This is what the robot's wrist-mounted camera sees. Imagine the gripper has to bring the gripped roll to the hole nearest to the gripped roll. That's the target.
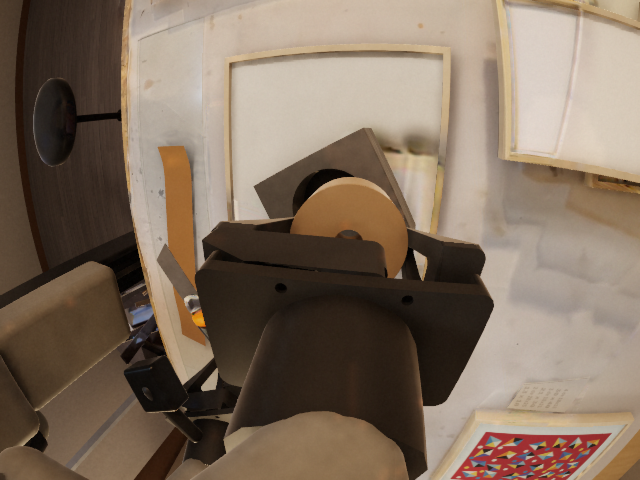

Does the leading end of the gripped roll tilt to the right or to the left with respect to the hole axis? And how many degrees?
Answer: Left, 12°
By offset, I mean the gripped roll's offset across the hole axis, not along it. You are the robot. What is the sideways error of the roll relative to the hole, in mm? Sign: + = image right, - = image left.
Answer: +22.3 mm
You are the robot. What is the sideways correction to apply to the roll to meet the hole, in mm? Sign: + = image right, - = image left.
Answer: -22.3 mm
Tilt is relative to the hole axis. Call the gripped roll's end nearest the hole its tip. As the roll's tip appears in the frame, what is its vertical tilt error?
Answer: Tip tilted down
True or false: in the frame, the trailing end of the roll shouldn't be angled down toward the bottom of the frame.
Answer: False
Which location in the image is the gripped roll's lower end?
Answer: (349, 224)
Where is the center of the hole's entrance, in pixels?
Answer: (331, 210)
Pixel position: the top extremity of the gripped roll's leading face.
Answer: (351, 176)
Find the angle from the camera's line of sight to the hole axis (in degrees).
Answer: 22°
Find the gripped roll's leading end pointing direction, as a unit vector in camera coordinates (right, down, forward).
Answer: [0.11, -0.28, 0.95]
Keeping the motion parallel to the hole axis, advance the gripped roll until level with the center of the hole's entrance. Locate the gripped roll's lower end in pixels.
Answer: (358, 214)
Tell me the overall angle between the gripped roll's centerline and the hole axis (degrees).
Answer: 12°
